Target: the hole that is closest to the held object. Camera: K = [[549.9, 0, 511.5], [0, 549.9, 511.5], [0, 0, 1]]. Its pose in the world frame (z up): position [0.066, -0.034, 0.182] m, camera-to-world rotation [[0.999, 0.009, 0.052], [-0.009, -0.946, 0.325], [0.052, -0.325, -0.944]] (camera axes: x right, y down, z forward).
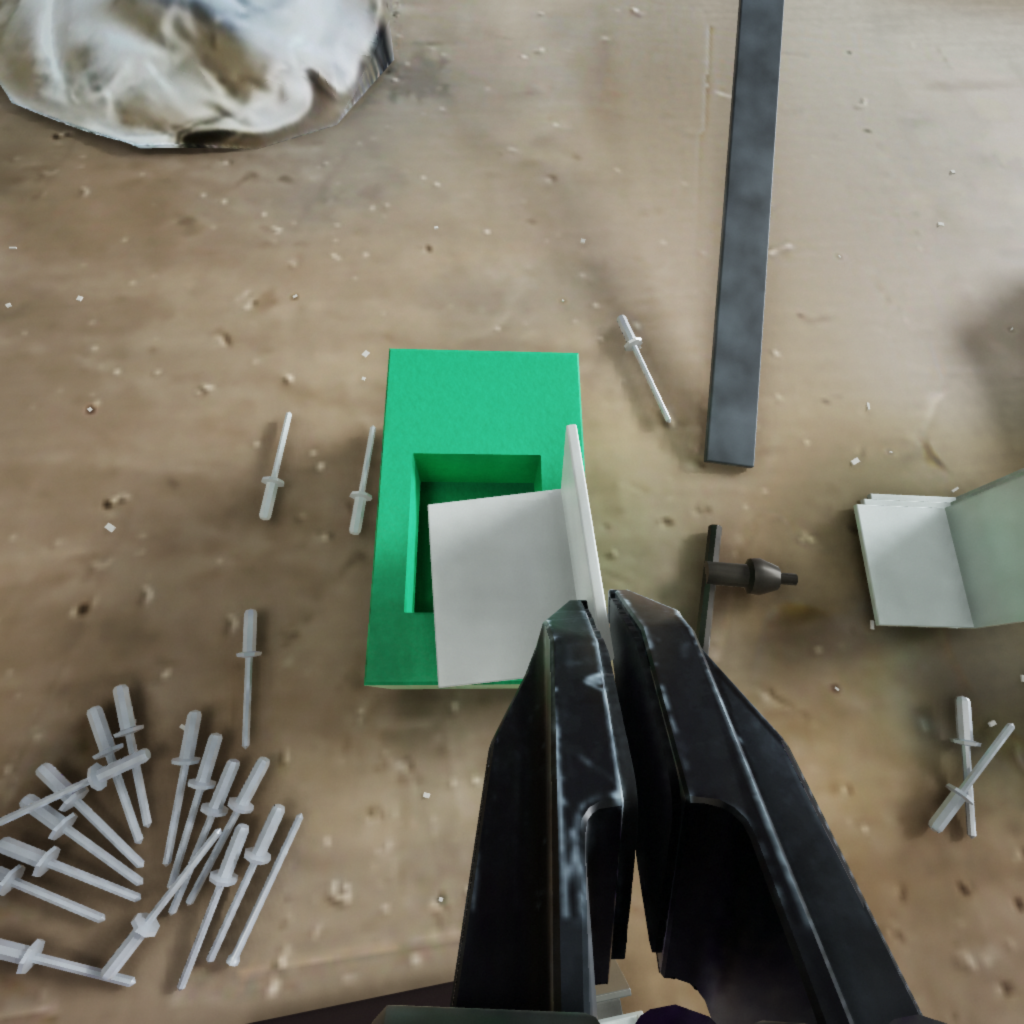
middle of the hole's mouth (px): [476, 529]
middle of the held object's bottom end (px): [507, 584]
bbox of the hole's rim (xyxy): [403, 453, 545, 612]
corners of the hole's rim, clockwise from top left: [412, 453], [540, 455], [545, 612], [403, 612]
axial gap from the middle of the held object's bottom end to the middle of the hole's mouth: 12.0 mm
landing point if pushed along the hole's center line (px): [505, 593]
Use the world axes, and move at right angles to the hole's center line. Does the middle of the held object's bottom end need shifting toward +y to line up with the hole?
yes
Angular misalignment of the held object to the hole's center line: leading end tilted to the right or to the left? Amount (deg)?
6° right
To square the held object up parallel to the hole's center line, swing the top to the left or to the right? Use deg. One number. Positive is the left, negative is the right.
-6
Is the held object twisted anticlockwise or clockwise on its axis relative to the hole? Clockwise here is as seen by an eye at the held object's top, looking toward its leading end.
anticlockwise
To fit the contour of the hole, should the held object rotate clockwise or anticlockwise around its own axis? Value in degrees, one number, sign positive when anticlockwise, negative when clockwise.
-6
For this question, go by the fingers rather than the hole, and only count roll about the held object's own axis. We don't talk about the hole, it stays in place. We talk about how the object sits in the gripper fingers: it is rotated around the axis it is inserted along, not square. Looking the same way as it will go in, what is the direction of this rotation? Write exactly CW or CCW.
CCW
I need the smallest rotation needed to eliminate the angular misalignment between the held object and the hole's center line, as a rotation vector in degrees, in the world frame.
[0, 6, 0]
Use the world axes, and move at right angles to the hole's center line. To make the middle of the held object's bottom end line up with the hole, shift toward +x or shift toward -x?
-x
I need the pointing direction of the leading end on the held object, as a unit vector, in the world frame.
[0.11, 0.00, -0.99]
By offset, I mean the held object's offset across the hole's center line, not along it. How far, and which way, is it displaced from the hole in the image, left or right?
7.6 mm right
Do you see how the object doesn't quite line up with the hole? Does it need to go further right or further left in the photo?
It needs to go further left.
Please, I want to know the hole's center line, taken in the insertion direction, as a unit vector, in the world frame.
[0.00, 0.00, -1.00]
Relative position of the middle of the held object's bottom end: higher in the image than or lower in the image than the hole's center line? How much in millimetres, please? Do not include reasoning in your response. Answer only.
16.7 mm lower
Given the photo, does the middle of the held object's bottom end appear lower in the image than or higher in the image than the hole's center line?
lower
